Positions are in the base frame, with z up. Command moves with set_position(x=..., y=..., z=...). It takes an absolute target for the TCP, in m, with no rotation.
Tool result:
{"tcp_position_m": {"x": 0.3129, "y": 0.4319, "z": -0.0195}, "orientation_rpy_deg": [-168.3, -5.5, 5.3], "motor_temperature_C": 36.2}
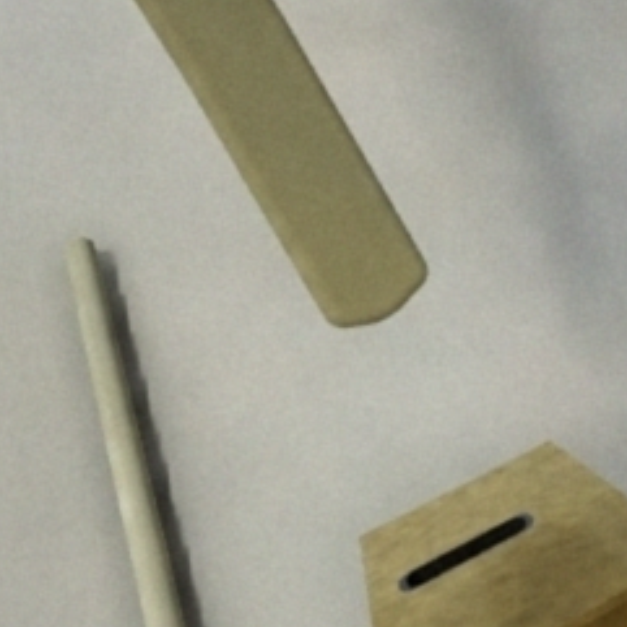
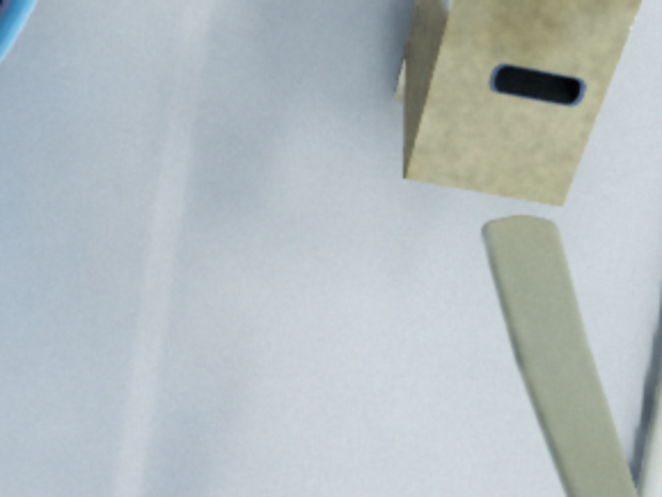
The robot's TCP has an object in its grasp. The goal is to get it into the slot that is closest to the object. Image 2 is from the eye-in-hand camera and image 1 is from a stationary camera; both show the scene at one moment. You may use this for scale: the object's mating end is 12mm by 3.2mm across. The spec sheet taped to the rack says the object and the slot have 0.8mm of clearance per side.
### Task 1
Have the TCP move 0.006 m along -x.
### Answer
set_position(x=0.3069, y=0.4319, z=-0.0195)
